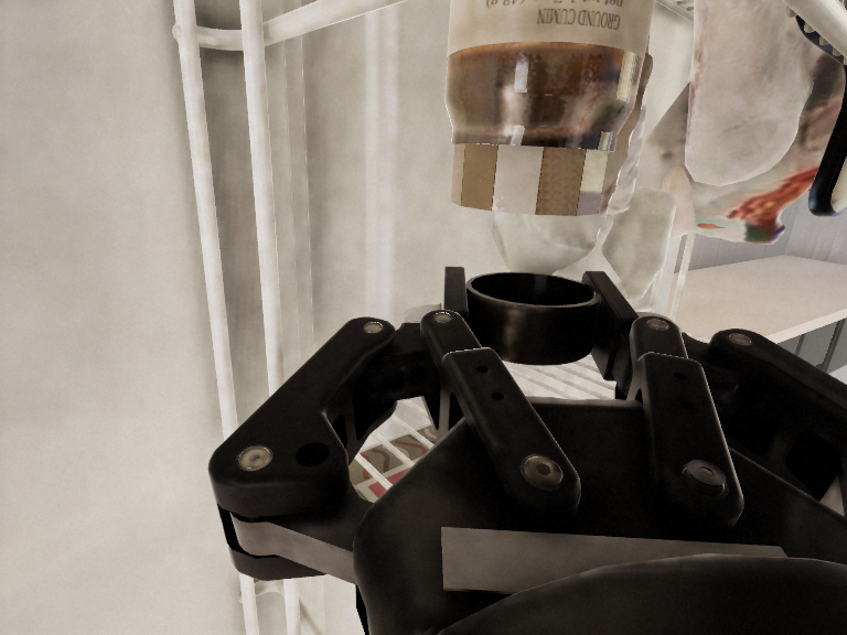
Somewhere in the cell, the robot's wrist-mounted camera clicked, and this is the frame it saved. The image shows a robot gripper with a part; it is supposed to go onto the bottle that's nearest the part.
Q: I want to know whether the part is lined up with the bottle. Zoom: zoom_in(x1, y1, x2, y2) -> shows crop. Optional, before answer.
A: zoom_in(400, 130, 660, 390)
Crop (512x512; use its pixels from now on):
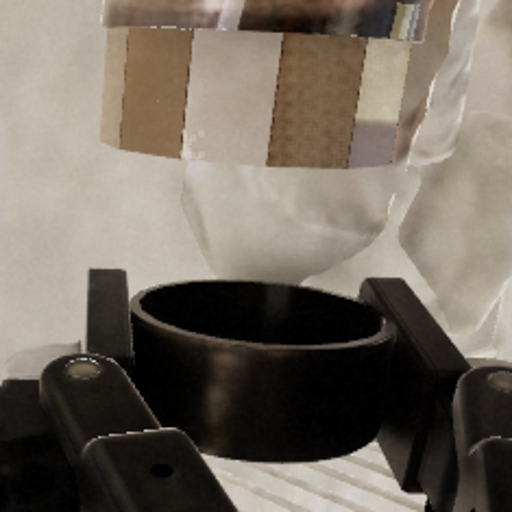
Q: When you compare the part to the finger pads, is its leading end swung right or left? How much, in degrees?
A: right, 1 deg
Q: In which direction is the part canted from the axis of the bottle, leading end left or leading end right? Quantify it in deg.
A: left, 1 deg
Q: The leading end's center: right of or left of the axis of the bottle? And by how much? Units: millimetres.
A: right, 5.2 mm
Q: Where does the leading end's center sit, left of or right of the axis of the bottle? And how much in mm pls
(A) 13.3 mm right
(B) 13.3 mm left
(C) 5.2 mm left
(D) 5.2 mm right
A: D
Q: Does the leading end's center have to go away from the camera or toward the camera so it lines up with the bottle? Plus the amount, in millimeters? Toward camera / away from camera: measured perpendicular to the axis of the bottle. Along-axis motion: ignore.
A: Hard to tell from this view: probably between 30.0 mm toward and 16.0 mm toward. I'd look again from closer, or from another side.
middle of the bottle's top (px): (243, 150)
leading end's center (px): (259, 309)
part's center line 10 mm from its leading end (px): (252, 365)
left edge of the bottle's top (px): (102, 141)
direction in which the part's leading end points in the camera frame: [0.03, -0.94, -0.33]
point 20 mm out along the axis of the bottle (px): (226, 293)
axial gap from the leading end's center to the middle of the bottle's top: 27.6 mm
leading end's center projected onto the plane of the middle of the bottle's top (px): (281, 140)
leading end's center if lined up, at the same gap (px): (220, 344)
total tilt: 1 deg
